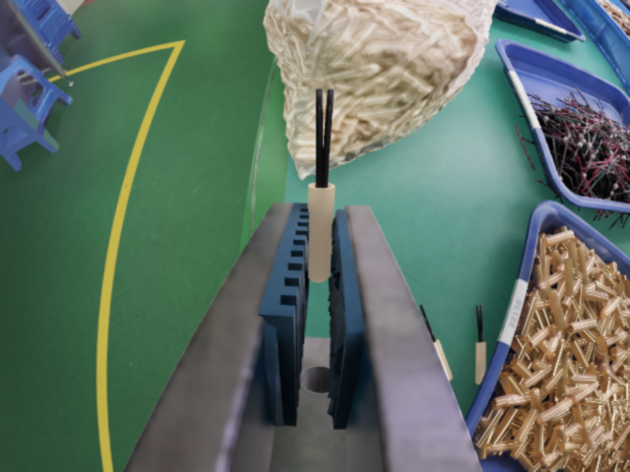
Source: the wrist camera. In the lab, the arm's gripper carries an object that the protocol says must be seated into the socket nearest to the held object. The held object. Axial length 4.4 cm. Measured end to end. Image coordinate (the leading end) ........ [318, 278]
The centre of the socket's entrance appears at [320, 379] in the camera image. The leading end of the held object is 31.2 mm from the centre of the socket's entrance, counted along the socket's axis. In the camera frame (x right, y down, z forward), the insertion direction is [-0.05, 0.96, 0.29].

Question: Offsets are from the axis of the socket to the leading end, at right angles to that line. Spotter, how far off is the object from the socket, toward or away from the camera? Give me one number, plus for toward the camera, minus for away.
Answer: -2.2 mm
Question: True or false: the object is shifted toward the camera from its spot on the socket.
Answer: False
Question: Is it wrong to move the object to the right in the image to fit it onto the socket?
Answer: No
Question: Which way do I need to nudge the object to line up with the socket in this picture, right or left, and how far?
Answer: Right, 2.3 mm
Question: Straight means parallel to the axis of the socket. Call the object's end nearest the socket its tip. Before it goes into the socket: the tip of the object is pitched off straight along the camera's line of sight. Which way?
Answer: Away from the lens
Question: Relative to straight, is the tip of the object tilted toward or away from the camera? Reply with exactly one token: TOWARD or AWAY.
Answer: AWAY
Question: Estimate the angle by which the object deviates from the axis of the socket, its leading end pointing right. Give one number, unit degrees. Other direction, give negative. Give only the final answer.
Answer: 0.7
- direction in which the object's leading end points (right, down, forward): [-0.03, 0.92, 0.39]
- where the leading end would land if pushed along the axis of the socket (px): [312, 373]
